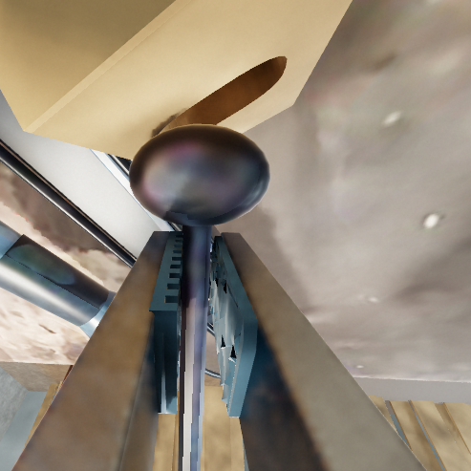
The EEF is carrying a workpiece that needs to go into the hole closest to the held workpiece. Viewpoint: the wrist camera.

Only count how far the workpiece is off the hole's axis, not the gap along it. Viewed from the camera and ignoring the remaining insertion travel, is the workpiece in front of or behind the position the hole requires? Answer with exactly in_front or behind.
in_front
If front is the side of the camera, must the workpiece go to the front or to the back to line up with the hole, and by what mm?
To the back, 11.0 mm.
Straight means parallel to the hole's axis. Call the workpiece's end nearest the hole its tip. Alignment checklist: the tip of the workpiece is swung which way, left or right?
right
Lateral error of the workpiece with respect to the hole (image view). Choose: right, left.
Left
